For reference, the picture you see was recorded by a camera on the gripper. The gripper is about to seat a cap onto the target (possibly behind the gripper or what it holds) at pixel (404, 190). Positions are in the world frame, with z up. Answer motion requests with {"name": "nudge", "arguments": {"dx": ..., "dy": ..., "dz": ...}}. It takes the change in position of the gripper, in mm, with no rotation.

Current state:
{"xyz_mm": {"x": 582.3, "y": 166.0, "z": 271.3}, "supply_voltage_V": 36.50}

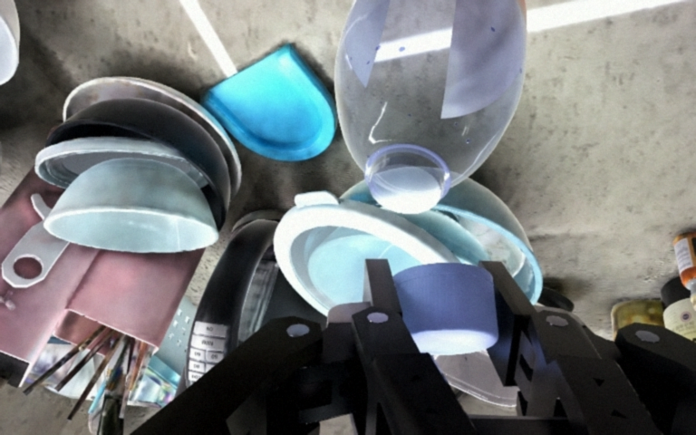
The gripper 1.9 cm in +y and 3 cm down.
{"name": "nudge", "arguments": {"dx": 0.0, "dy": 19.0, "dz": -30.0}}
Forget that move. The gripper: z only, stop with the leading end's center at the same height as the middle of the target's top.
{"name": "nudge", "arguments": {"dx": 0.0, "dy": 0.0, "dz": -36.3}}
